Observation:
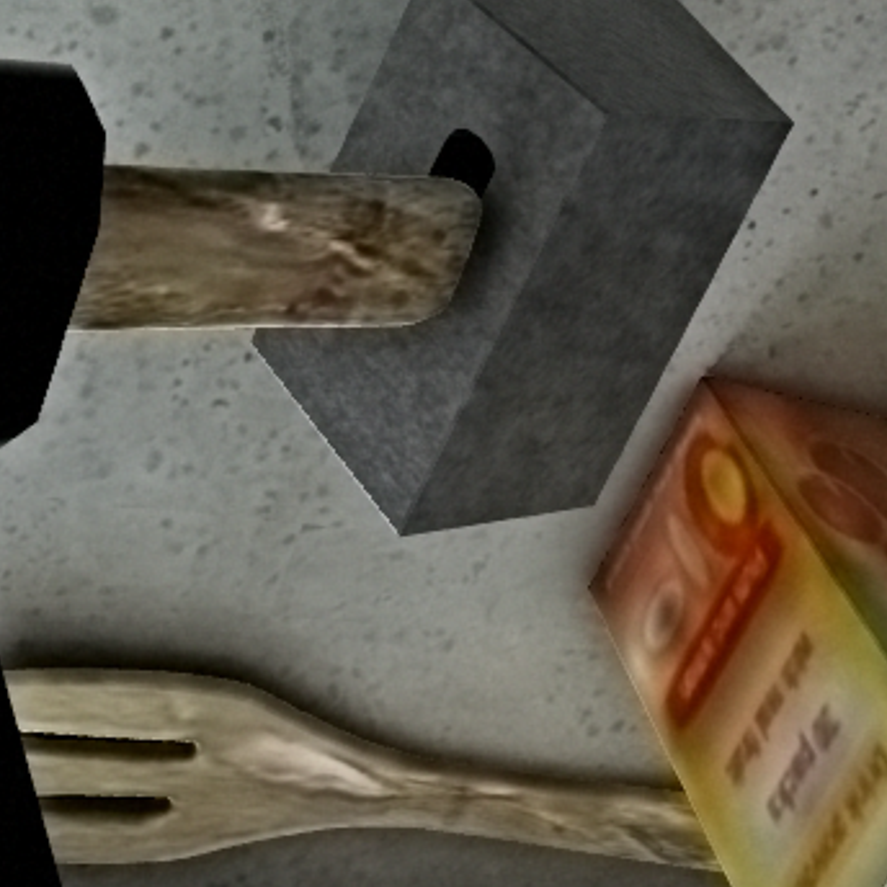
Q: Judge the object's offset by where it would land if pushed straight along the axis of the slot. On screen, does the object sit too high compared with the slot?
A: No

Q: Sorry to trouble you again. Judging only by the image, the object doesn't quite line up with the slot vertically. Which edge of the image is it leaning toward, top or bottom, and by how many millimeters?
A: Bottom, 5.9 mm

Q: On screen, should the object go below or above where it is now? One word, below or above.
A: above

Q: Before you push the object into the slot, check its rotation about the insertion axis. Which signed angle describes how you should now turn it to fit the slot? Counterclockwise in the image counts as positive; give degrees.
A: -7°

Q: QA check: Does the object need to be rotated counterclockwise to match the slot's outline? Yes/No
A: No

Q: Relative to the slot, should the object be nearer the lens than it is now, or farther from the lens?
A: Farther

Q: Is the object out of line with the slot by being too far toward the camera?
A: Yes
